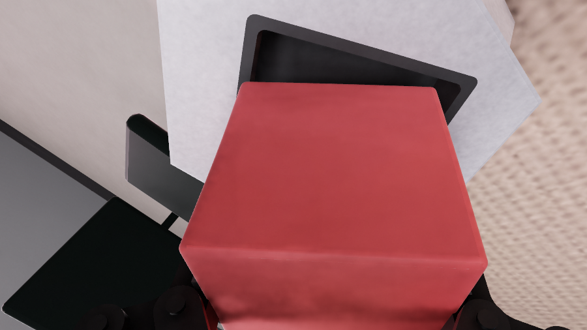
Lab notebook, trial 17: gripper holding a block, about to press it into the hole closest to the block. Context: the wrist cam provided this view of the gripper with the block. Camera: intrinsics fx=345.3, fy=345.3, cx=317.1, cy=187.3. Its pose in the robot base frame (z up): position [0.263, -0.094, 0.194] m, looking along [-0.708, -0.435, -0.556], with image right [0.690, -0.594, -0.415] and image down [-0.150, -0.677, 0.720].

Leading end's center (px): (333, 154)
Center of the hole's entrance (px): (333, 137)
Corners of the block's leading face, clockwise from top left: (238, 78), (437, 84), (400, 208), (261, 202)
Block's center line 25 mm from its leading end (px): (331, 198)
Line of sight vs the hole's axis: 41°
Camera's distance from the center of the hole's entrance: 15.0 cm
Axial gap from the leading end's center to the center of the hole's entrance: 4 mm
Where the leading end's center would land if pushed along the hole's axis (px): (333, 148)
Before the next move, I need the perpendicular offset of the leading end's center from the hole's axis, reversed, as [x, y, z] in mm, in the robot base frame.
[3.8, 5.1, -0.2]
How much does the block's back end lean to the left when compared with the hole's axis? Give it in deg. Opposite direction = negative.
0
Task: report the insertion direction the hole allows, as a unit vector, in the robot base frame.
[-0.31, 0.20, -0.93]
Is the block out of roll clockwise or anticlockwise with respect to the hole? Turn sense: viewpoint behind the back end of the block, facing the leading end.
Anticlockwise
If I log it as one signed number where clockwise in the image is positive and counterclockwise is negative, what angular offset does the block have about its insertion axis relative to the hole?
-15°
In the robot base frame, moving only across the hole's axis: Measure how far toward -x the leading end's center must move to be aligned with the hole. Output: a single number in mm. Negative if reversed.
-4
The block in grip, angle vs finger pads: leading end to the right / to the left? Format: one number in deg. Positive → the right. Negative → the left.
0
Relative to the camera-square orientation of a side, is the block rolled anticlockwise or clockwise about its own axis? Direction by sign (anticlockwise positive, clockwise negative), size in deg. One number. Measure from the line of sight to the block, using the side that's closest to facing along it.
-1
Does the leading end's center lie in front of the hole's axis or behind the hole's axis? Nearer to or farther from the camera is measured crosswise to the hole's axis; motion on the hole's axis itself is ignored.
Behind
